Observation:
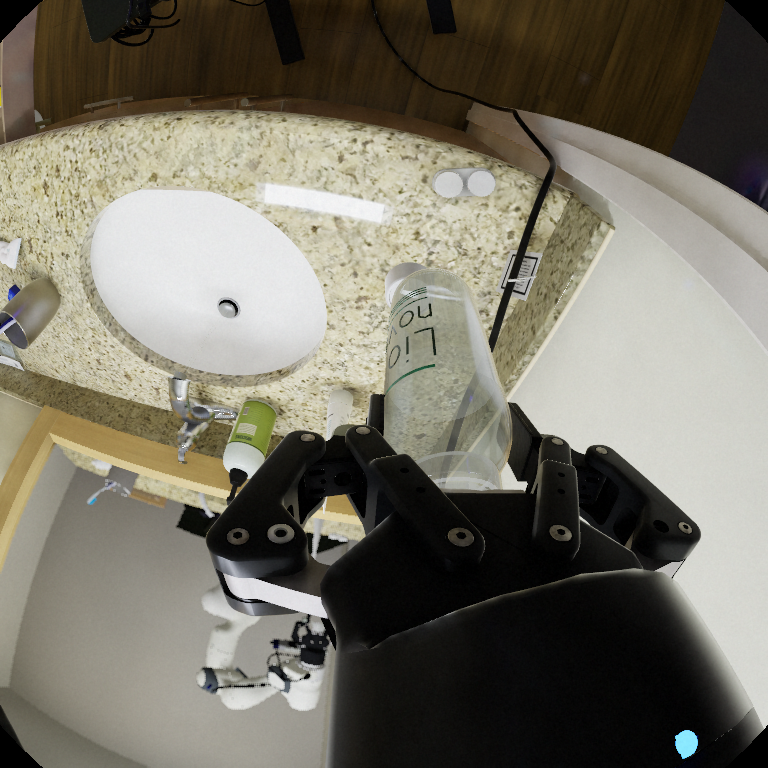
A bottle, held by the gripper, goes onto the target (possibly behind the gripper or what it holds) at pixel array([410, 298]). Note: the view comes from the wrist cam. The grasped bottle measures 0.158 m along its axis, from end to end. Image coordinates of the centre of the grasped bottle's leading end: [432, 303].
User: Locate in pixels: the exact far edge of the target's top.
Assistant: [411, 317]
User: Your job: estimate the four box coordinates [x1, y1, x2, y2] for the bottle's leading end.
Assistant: [392, 267, 472, 334]
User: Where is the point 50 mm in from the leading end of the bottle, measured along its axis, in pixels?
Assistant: [438, 349]
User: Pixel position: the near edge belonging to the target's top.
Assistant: [408, 277]
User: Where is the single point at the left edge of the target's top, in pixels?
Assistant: [386, 299]
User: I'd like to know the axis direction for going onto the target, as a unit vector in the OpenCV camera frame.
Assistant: [0.05, -0.73, 0.69]
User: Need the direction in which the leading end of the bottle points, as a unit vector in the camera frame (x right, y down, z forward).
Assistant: [0.04, -0.71, 0.71]
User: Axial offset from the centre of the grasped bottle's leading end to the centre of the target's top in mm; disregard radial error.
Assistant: 6 mm
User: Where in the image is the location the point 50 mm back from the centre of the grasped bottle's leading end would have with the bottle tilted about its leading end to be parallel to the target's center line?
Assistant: [437, 351]
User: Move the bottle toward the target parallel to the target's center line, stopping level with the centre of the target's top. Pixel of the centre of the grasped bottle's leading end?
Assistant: [432, 298]
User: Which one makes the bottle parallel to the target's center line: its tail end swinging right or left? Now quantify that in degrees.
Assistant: left, 1 degree
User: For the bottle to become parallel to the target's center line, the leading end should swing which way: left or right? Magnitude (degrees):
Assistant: right, 1 degree
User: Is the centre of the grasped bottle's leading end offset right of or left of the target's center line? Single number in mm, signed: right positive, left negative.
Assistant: 15
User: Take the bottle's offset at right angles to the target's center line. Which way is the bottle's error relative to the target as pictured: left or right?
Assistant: Right
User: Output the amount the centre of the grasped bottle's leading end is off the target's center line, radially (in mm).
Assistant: 15 mm
